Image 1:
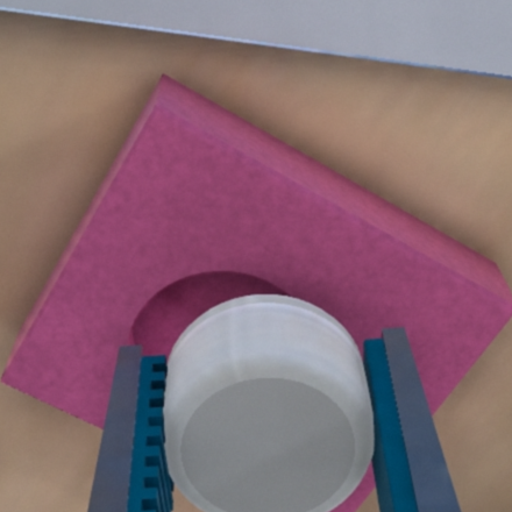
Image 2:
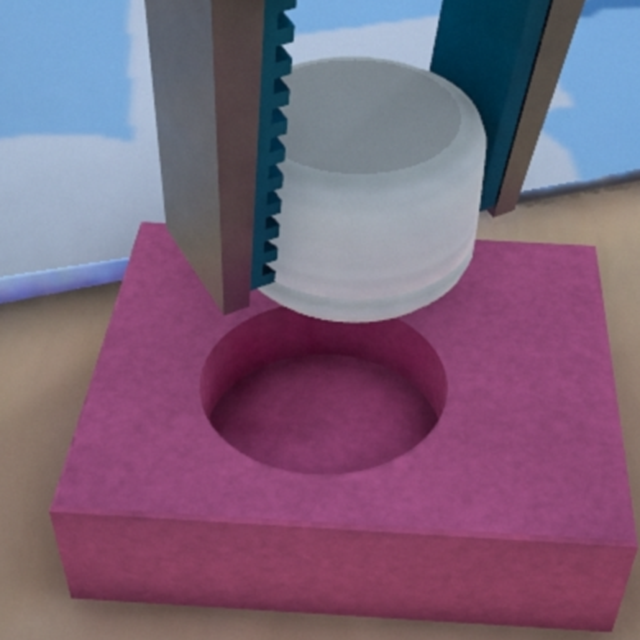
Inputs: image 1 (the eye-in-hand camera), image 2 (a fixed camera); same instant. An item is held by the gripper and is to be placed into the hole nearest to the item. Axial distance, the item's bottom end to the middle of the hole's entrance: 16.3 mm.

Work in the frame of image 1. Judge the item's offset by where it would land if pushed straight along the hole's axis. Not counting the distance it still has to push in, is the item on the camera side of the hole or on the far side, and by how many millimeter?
On the camera side, 6.1 mm.
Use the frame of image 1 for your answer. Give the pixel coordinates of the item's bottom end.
x=264, y=373
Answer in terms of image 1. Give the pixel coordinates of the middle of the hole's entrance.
x=222, y=356
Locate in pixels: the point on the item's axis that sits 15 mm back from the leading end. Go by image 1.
x=266, y=425
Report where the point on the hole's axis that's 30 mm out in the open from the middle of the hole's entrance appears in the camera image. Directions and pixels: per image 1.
x=220, y=452
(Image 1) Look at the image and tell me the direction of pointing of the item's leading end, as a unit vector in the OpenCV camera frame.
[-0.01, -0.48, 0.88]
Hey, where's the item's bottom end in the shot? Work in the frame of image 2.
x=352, y=251
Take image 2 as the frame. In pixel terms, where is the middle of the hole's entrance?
x=323, y=381
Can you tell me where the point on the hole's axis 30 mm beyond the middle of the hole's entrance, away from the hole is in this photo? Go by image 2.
x=324, y=207
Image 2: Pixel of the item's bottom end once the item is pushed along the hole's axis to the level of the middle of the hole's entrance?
x=350, y=340
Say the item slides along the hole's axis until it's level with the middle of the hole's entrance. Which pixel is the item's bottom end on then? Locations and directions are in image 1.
x=262, y=327
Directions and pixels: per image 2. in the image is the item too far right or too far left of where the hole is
too far right
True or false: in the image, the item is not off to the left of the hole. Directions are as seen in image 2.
True
